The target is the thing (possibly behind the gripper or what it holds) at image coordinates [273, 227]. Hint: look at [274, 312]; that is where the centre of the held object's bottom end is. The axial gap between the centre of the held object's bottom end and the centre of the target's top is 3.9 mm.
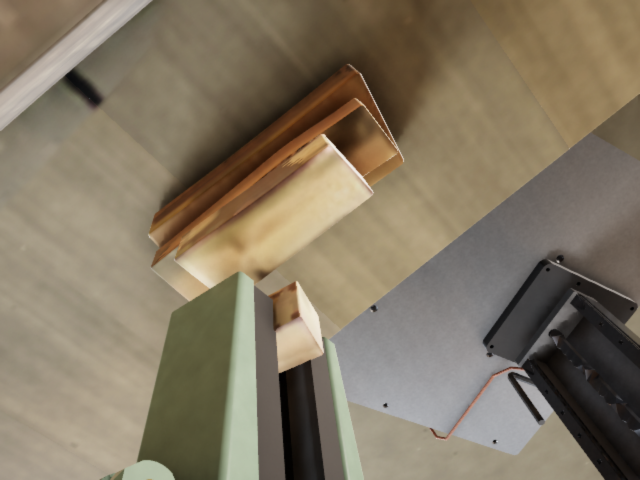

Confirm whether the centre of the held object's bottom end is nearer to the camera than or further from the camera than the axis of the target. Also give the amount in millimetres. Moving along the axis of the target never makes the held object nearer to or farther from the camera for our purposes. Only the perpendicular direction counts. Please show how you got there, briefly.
Leading end at [274, 312], target at [273, 227]
Gap along the axis ≈ 3.9 mm
Pushed straight on, it lands at [274, 304]
Its miss has a component of 77.0 px further from the camera
Scale that way ≈ 3.59 px/mm
Offset = 77.0 / 3.59 = 21.4 mm
=> Further, 21.4 mm
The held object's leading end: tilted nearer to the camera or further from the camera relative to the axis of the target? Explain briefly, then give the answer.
Leading end at [274, 312]
10 mm back along its center line: [277, 345]
If it were straight, that would be at [276, 336]
The difference has a component of 10.6 px further from the camera
At about 3.56 px/mm, that's 10.6 / 3.56 = 3.0 mm
Its tail end leans asin(3.0 / 10) = 17° that way, so its leading end points nearer to the camera
=> Nearer
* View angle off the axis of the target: 23°
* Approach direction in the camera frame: [-0.11, -0.41, 0.91]
